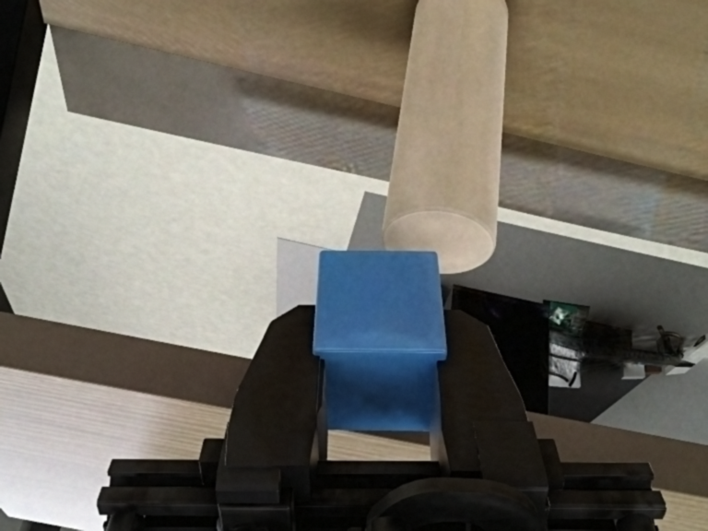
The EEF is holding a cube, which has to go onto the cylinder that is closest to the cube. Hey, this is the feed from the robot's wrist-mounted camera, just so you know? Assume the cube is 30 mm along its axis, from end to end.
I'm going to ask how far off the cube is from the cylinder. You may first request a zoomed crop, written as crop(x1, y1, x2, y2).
crop(210, 150, 560, 500)
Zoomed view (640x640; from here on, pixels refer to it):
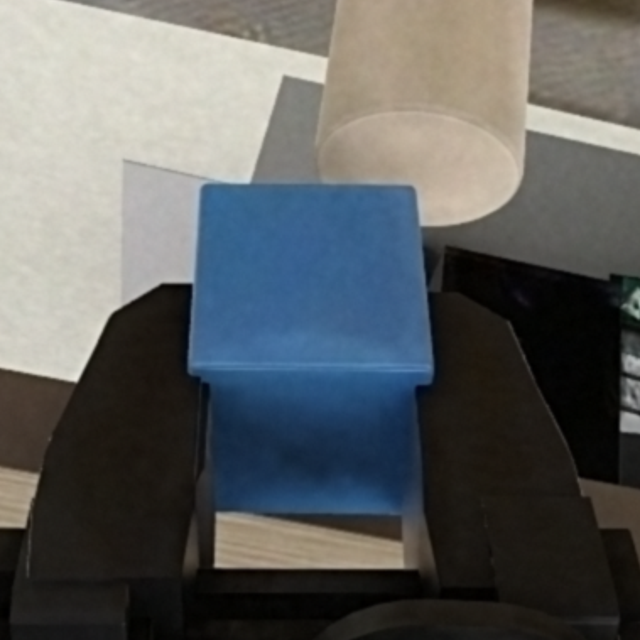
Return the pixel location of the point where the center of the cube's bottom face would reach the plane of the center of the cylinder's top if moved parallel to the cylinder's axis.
(324, 137)
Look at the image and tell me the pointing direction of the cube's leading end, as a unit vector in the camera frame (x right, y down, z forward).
[0.01, -0.69, 0.72]
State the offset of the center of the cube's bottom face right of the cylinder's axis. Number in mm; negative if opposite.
-13.5
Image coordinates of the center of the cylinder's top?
(416, 173)
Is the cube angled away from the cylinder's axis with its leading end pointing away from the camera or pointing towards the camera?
away
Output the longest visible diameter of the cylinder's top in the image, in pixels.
210 px
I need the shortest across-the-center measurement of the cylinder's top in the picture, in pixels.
118 px
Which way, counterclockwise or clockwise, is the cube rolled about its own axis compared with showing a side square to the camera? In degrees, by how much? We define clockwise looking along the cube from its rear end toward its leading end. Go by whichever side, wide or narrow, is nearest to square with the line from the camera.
clockwise, 2 degrees
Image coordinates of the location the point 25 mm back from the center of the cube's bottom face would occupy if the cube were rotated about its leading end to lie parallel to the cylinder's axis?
(279, 436)
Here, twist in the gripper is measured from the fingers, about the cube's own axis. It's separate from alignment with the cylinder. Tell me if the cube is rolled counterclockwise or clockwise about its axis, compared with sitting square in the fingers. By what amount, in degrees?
0 degrees
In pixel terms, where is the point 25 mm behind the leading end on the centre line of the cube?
(307, 412)
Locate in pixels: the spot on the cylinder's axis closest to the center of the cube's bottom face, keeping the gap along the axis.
(404, 296)
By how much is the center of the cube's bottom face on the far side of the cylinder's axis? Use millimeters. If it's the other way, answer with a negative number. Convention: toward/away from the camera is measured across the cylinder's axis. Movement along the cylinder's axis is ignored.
-5.8
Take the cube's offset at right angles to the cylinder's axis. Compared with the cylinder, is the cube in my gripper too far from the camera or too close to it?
It's too close to the camera.
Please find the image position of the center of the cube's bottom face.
(305, 261)
